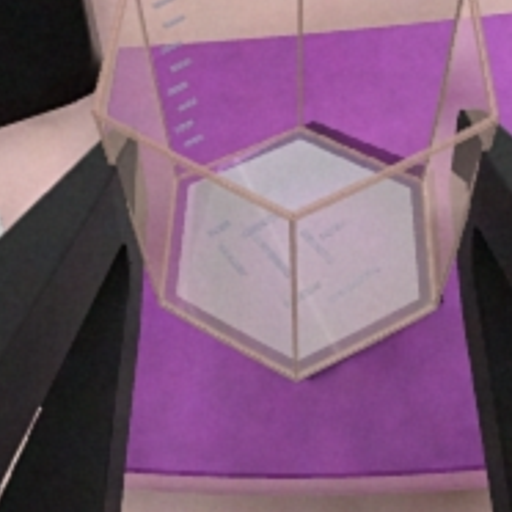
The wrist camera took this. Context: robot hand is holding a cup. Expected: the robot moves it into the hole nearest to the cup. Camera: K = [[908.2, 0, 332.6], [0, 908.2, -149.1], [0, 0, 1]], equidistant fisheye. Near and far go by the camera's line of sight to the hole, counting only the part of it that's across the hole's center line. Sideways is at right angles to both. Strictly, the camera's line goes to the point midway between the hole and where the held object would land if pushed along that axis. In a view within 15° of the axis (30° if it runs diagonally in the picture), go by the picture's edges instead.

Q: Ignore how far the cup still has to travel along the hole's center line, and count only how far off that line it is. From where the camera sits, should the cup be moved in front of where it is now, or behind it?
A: behind
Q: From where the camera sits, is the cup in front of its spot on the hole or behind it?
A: in front
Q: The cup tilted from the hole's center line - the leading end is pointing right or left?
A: left
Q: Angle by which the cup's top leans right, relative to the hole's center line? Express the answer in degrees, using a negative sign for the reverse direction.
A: 13.0
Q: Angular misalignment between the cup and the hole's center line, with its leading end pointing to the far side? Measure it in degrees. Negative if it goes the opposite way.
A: -4.4
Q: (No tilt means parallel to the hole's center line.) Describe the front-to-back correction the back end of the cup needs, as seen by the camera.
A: Leaning toward the camera
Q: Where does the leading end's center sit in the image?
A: (298, 245)
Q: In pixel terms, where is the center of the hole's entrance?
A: (312, 243)
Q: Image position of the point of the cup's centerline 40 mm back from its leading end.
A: (297, 57)
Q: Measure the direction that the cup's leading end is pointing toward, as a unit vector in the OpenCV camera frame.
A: [-0.02, 0.83, 0.55]
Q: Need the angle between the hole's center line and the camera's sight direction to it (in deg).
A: 24.7°
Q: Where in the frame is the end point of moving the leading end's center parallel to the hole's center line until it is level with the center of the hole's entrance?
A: (313, 273)
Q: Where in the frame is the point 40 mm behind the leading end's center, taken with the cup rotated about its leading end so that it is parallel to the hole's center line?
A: (230, 105)
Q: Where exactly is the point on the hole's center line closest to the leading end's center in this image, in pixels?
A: (297, 212)
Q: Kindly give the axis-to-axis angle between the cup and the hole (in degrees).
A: 13.7°
